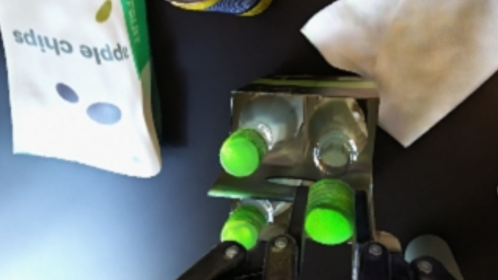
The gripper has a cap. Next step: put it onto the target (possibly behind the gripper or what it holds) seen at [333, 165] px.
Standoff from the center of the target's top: 30 mm
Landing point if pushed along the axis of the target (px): [333, 175]

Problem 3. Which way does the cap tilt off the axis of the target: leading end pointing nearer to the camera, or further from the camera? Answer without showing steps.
Nearer

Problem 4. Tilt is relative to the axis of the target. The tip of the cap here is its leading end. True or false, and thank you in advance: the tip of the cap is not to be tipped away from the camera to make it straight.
False

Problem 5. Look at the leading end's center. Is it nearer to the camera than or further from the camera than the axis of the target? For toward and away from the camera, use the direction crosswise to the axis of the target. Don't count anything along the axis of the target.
Further

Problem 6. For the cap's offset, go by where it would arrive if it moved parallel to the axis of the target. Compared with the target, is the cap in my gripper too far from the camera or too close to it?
It's too far from the camera.
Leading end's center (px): [330, 198]
